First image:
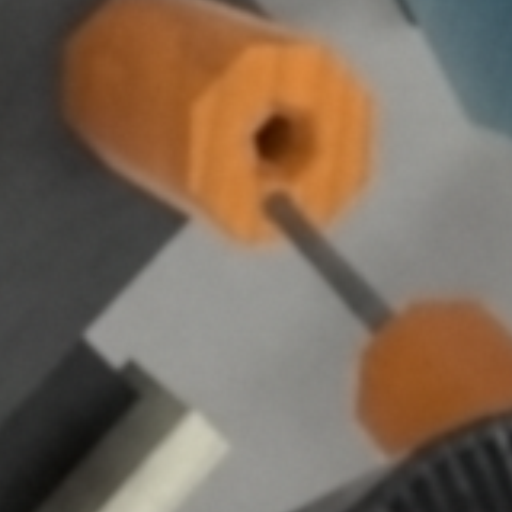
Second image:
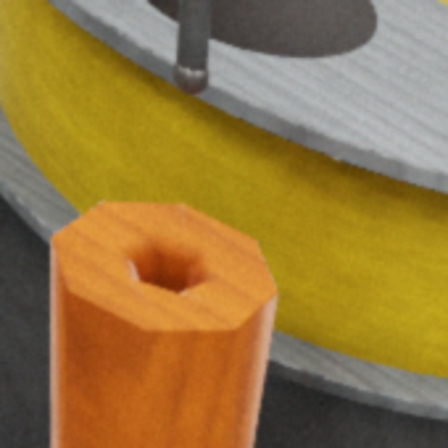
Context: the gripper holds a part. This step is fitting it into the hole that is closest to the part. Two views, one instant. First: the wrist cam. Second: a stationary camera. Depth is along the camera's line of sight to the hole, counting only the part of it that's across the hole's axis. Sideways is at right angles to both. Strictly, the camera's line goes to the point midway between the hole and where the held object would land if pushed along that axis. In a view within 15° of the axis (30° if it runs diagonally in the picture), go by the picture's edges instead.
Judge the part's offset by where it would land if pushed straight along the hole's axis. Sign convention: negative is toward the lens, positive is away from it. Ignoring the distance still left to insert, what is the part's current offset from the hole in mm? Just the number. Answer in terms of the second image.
7.7

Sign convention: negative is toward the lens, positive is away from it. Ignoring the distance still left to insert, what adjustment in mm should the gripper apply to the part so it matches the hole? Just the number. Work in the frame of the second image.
-7.7

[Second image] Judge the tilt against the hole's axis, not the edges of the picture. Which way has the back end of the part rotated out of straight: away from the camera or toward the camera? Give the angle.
Away from the camera, 8°

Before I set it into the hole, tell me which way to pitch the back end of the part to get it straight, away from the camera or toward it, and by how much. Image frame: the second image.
Toward the camera by 8°

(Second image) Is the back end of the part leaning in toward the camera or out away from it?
away

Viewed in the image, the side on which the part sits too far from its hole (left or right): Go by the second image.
Right

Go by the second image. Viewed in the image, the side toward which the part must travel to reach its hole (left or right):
Left

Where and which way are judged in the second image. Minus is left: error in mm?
0.9 mm
